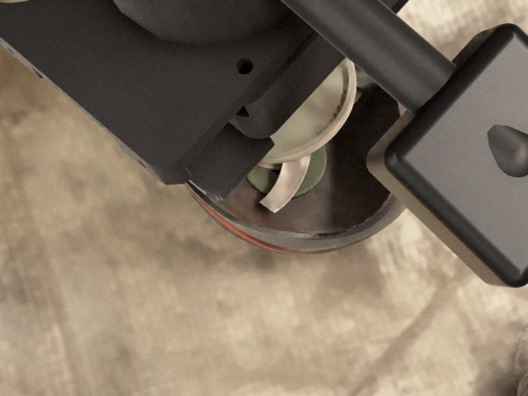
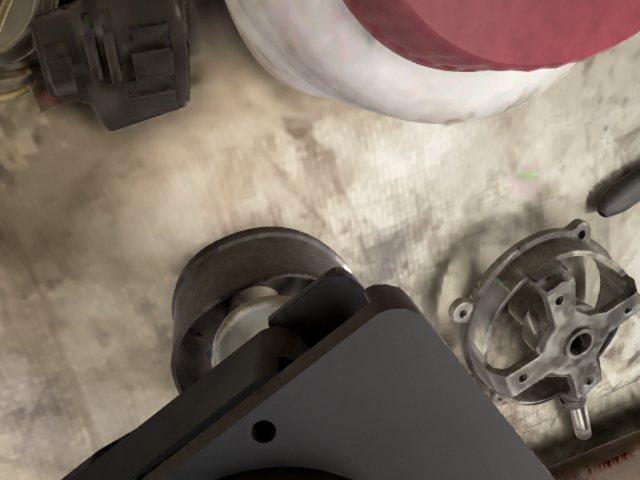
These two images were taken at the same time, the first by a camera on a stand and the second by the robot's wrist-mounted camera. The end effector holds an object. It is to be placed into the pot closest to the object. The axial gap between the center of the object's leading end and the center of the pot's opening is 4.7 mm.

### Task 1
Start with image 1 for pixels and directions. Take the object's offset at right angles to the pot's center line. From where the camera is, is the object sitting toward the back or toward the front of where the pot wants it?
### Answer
back

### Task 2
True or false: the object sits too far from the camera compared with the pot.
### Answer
True

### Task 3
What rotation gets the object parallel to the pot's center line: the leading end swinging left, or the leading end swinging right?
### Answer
Left

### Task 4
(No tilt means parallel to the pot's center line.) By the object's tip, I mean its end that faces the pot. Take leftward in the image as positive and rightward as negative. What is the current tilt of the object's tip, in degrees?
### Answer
-8.6°

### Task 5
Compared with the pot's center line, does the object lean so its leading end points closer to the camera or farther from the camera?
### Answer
Farther

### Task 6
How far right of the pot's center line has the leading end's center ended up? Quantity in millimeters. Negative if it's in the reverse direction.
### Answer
-4.2

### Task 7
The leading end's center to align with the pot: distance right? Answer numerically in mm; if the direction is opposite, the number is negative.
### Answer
4.2
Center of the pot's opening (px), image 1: (287, 124)
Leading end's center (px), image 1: (279, 90)
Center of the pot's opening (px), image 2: (275, 366)
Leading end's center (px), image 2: (274, 351)
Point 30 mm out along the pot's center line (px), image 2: (295, 416)
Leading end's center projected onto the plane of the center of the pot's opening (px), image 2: (272, 345)
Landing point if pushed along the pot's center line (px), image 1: (278, 95)
